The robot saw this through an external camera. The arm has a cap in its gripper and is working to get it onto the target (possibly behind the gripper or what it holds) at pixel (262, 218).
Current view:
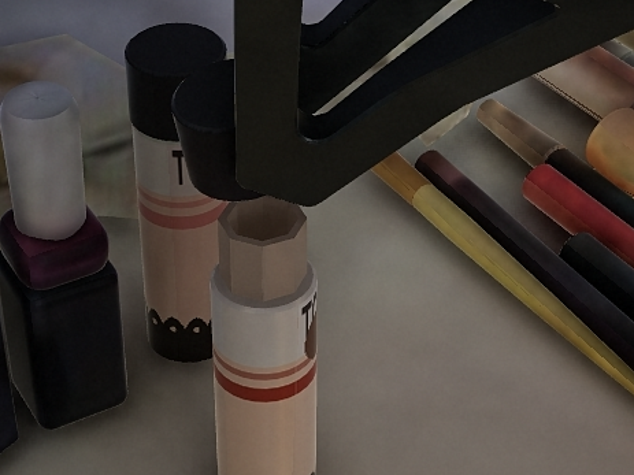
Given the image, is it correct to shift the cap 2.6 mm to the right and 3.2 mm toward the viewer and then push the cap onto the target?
Not yet. Swing the cap's rear end 9° to the right and 4° away from the viewer, pivoting on its leading end. Then make that move, and push it straight on.
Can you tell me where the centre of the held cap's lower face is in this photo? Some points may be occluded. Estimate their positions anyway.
[246, 165]
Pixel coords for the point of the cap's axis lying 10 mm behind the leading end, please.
[235, 120]
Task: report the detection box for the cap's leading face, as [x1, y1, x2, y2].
[189, 128, 303, 204]
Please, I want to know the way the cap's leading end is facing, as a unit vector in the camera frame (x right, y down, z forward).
[0.12, 0.75, 0.65]
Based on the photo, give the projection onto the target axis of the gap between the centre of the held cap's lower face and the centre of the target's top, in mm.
9.0
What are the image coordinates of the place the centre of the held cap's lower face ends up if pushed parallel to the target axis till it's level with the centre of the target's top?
[247, 207]
